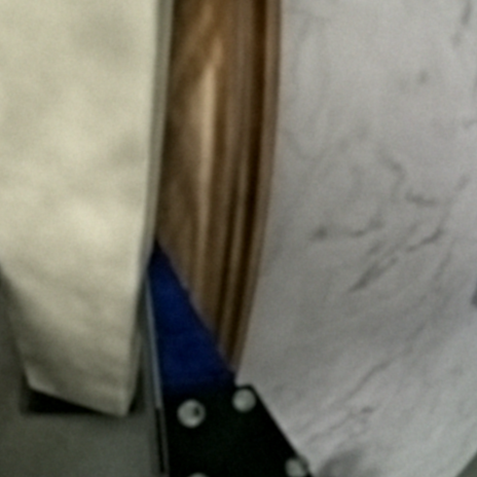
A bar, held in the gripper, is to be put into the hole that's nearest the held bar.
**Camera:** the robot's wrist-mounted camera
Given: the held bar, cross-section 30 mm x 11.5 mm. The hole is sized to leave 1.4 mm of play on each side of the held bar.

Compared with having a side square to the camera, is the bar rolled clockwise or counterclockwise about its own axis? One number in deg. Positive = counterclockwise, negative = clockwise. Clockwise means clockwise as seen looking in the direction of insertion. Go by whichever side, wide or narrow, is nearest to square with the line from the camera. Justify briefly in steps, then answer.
Across its leading end, its midline runs from x=36, y=372 to x=130, y=402
Square to the camera, that would run from x=32, y=391 to x=131, y=383
So it's rolled about 26° clockwise
Answer: -26
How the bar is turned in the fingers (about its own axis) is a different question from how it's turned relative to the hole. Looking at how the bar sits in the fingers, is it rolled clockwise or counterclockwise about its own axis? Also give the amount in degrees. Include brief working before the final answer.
Across its leading end, its midline runs from x=36, y=372 to x=130, y=402
Square in the fingers, that would run from x=32, y=387 to x=132, y=387
So it's rolled about 21° clockwise
Answer: clockwise, 21°
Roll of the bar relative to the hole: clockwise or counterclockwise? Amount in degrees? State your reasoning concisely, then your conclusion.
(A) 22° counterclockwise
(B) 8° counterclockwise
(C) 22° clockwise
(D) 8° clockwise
Across its leading end, its midline runs from x=36, y=372 to x=130, y=402
Matched to the hole, that would run from x=32, y=388 to x=132, y=386
So it's rolled about 22° clockwise
Answer: C
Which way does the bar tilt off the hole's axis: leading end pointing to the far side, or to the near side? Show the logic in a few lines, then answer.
If it were straight, the bar would be seen about 30° from end-on
It's seen about 26° from end-on
Its tail end leans 30 - 26 = 4° to the near side, so its leading end points to the far side
Answer: far side
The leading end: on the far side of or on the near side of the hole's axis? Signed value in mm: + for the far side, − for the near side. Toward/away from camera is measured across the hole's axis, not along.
0.2
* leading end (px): x=82, y=388
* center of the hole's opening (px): x=82, y=393
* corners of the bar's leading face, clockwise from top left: x=44, y=358, x=135, y=386, x=124, y=418, x=28, y=387
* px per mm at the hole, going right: 3.3
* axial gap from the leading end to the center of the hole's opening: 2.8 mm
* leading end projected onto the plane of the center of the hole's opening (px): x=82, y=392
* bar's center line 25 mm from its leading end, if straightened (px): x=76, y=340
